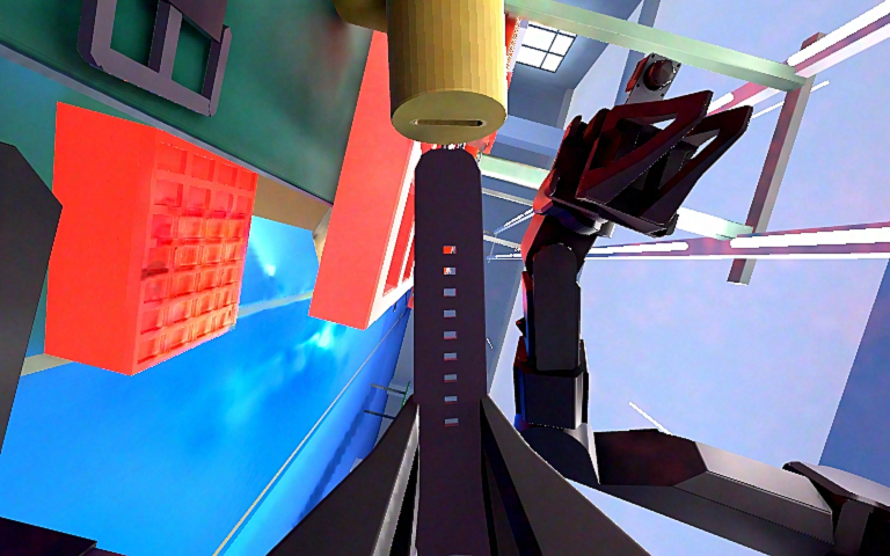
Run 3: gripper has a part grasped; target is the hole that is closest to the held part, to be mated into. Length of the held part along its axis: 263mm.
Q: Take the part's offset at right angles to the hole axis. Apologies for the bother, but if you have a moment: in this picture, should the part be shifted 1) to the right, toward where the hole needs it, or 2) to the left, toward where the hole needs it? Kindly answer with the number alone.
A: 1
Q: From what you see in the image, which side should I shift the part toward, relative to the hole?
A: The right
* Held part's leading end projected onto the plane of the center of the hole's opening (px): [445, 114]
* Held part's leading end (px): [447, 149]
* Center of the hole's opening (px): [449, 122]
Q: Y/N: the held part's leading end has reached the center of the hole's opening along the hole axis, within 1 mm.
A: No
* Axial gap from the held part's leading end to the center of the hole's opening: 10.7 mm
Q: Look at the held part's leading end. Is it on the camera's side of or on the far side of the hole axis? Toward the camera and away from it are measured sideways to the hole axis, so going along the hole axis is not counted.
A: Camera's side
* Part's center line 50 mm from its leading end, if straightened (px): [453, 315]
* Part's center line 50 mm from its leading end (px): [452, 315]
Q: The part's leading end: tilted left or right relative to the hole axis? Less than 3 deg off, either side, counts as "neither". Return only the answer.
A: neither
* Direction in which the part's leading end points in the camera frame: [-0.03, -1.00, 0.01]
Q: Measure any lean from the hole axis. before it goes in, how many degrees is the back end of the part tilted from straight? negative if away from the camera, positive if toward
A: +2°
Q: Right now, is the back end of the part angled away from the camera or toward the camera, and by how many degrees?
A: Toward the camera, 2 degrees
